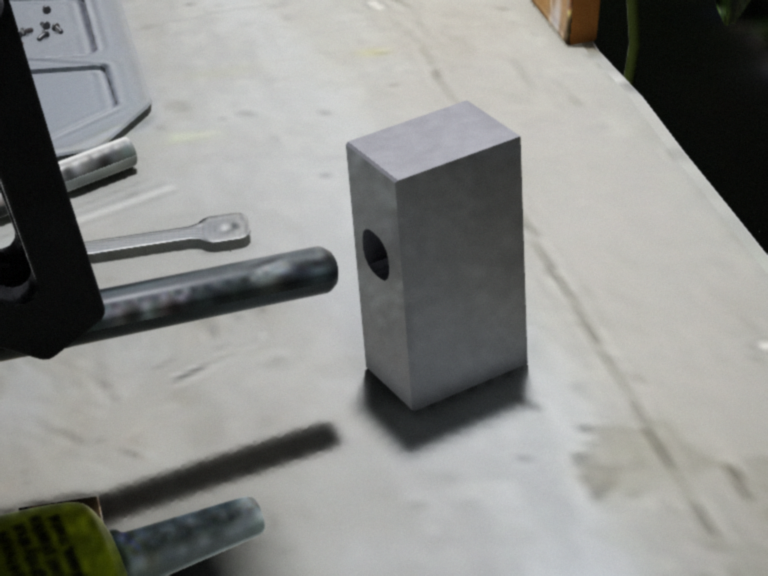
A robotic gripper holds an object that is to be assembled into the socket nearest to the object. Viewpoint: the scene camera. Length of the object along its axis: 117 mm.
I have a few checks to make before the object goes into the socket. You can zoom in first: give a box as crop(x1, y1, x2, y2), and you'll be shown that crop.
crop(170, 110, 420, 360)
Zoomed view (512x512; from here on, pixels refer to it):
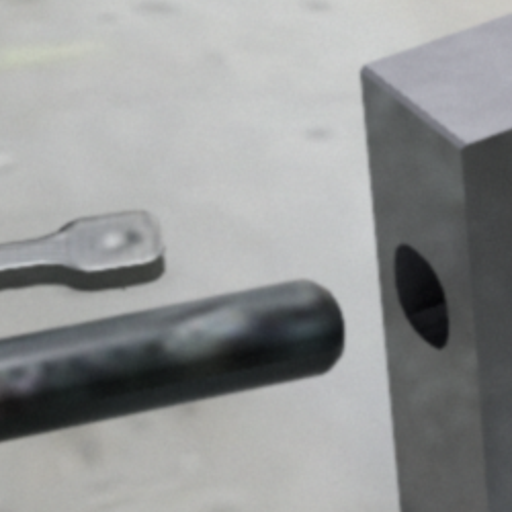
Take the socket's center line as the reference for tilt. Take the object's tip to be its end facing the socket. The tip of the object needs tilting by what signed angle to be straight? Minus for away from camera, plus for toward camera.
-4°
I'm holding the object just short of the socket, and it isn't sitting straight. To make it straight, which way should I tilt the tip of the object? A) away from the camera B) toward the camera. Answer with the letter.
A
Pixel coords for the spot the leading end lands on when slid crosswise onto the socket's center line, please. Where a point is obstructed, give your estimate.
(335, 329)
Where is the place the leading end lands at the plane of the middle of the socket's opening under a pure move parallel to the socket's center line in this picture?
(420, 289)
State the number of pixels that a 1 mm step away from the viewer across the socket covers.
4.1
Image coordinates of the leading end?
(334, 322)
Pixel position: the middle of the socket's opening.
(421, 296)
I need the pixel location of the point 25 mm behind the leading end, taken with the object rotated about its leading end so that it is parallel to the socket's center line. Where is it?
(99, 410)
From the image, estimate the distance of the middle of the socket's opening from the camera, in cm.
36.0 cm
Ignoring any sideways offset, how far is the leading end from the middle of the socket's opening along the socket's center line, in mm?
9.5 mm
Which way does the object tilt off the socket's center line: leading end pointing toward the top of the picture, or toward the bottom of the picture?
Down
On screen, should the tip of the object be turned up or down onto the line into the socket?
up
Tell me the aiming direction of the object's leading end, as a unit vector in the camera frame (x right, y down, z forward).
[0.92, -0.19, 0.34]
